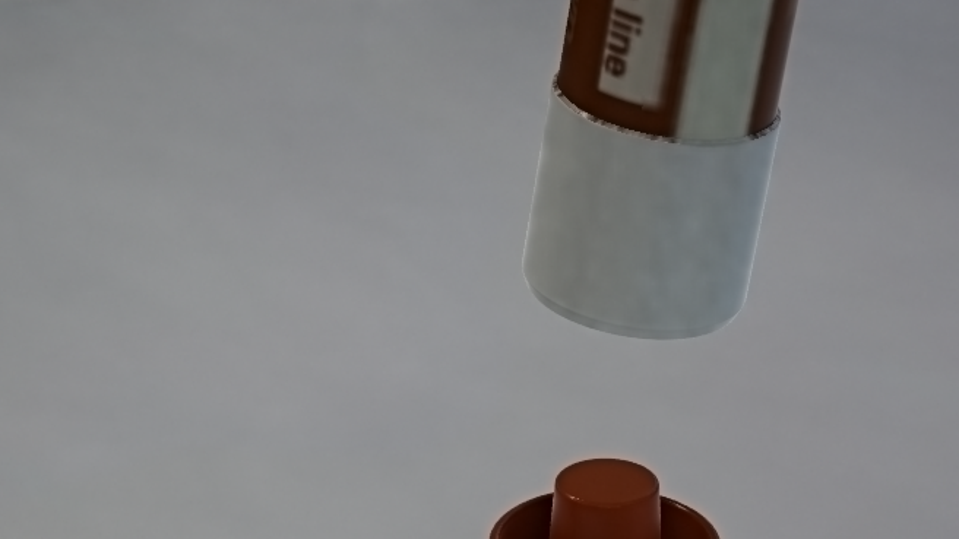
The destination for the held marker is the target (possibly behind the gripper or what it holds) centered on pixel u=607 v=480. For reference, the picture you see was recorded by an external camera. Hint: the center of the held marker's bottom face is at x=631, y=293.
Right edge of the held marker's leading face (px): x=743, y=309
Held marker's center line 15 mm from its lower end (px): x=662, y=117
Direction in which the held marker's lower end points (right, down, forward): [-0.13, 0.87, 0.47]
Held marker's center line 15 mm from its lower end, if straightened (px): x=637, y=115
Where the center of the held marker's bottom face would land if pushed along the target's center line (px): x=625, y=486
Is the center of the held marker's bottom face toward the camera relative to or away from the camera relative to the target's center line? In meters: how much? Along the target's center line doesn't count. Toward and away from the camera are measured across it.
0.0009 m toward
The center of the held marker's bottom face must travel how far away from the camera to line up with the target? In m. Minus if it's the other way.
0.0009
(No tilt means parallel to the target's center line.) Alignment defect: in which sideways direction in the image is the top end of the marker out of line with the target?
Right
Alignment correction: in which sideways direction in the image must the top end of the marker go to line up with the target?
Left
